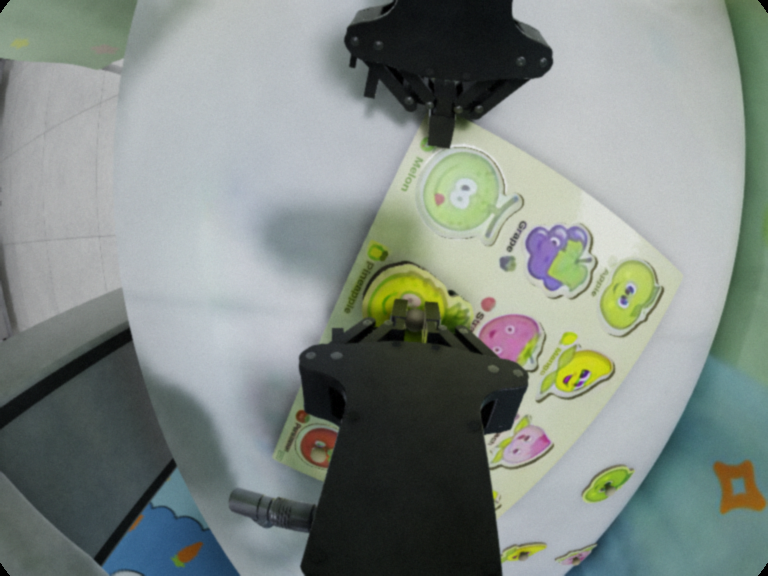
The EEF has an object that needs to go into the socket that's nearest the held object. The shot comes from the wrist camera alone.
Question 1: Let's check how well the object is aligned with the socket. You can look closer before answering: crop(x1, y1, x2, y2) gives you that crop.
crop(300, 230, 480, 410)
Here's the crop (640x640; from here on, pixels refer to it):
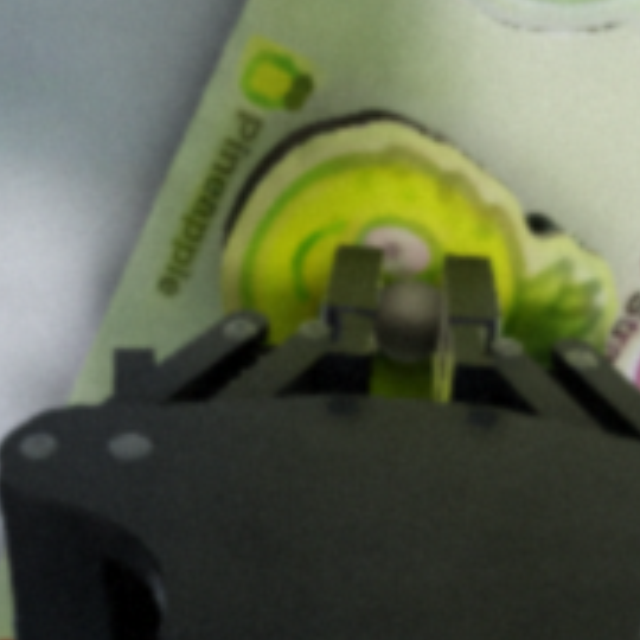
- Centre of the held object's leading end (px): (418, 298)
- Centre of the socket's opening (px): (404, 278)
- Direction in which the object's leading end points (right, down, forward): [0.09, -0.23, 0.97]
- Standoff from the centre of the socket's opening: 13.2 mm
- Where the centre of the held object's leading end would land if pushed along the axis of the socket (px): (417, 271)
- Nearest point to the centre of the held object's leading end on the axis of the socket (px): (404, 305)

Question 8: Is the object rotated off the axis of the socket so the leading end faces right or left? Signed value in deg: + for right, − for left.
0

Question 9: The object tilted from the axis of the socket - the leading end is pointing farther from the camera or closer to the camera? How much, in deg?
Farther, 2°

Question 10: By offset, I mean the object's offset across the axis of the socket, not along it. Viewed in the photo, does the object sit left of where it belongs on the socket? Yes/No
No

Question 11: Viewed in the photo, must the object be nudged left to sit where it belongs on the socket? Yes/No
Yes
